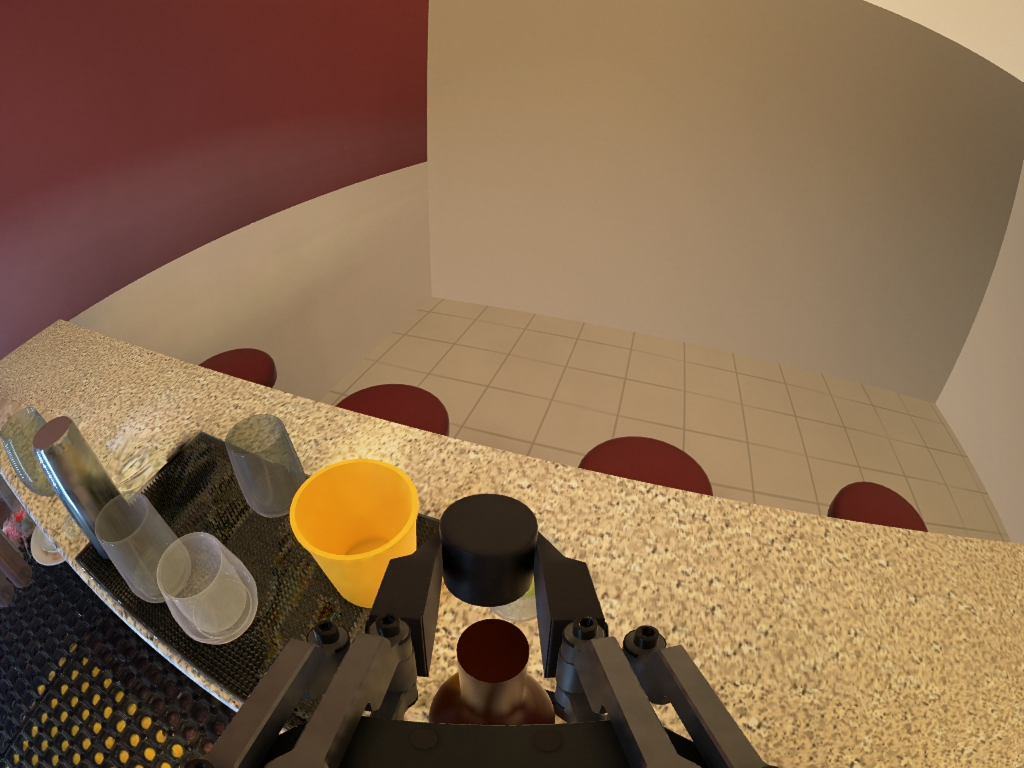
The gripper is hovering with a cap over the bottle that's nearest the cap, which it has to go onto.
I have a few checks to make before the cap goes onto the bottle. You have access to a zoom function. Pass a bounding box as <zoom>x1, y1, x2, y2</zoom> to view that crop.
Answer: <zoom>390, 510, 620, 740</zoom>
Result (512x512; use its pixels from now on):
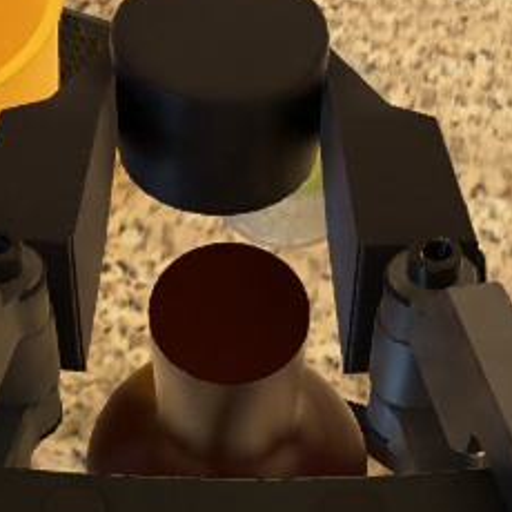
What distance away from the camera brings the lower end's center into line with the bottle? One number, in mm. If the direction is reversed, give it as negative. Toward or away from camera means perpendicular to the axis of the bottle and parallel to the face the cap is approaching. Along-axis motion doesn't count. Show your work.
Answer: Lower end at (218, 140), bottle at (229, 309)
Gap along the axis ≈ 33.5 mm
Pushed straight on, it lands at (218, 236)
Its miss has a component of 73.4 px further from the camera
Scale that way ≈ 4.97 px/mm
Offset = 73.4 / 4.97 = 14.8 mm
Answer: -14.8
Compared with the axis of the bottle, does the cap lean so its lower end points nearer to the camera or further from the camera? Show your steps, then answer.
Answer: Lower end at (218, 140)
20 mm back along its center line: (219, 44)
If it were straight, that would be at (218, 66)
The difference has a component of 23.6 px further from the camera
At about 5.62 px/mm, that's 23.6 / 5.62 = 4.2 mm
Its upper end leans asin(4.2 / 20) = 12° that way, so its lower end points nearer to the camera
Answer: Nearer
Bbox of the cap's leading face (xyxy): [118, 74, 318, 216]
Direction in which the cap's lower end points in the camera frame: [-0.04, 0.92, 0.38]
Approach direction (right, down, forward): [-0.04, 0.82, 0.57]
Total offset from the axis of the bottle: 14.9 mm
